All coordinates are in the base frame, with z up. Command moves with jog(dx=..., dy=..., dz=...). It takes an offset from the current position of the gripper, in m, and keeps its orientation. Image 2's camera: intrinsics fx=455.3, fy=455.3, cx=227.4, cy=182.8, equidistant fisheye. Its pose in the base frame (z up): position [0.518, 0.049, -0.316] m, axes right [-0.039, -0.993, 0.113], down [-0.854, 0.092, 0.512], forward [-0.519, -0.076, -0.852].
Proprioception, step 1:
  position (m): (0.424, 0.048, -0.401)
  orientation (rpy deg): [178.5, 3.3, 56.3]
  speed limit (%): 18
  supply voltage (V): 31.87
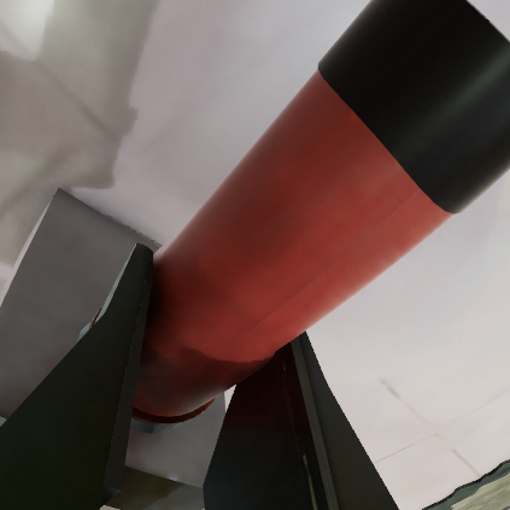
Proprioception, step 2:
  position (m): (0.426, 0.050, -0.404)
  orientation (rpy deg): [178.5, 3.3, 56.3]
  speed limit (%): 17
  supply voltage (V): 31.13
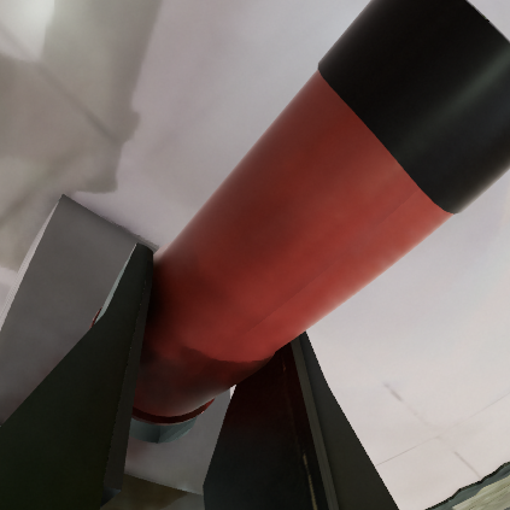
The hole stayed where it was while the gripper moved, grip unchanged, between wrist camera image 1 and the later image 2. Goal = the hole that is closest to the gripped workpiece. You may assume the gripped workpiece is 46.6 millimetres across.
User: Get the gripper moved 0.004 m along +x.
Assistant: jog(dx=0.004, dy=0.000, dz=0.000)
